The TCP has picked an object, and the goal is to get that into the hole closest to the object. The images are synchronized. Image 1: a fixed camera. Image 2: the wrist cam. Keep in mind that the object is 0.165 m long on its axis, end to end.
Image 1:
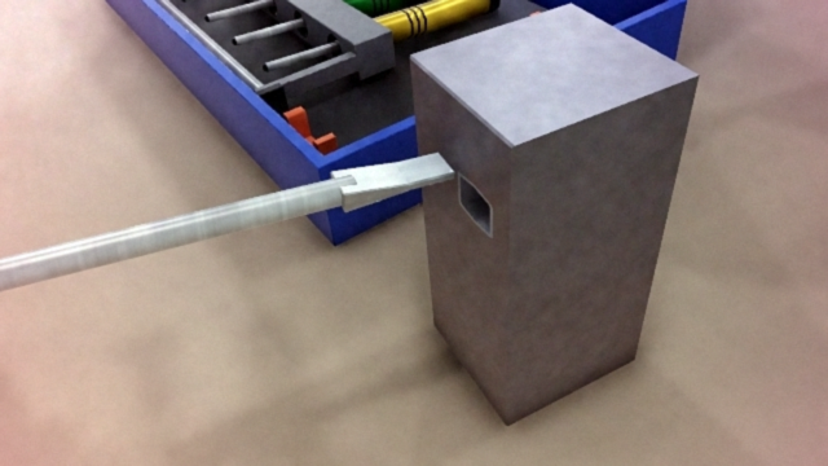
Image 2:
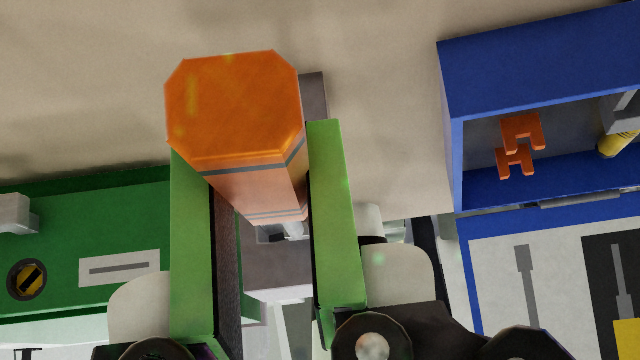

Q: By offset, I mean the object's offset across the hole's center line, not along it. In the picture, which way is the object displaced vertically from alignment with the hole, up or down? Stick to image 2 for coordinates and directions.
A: Down
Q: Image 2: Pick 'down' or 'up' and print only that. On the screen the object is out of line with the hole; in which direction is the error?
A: down
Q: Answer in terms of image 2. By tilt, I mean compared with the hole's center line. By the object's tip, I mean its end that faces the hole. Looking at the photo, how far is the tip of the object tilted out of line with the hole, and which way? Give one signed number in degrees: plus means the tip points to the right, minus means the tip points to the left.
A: -4°
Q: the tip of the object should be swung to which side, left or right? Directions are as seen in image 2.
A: right
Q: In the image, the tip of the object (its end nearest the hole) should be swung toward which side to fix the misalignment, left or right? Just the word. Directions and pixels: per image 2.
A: right
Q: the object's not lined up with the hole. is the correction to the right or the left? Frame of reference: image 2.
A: to the left
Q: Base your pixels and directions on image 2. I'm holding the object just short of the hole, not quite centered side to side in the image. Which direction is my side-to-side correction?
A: Leftward.
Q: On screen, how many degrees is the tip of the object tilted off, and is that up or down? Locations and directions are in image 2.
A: 5°, up
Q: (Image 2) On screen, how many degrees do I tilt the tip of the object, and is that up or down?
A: 5°, down
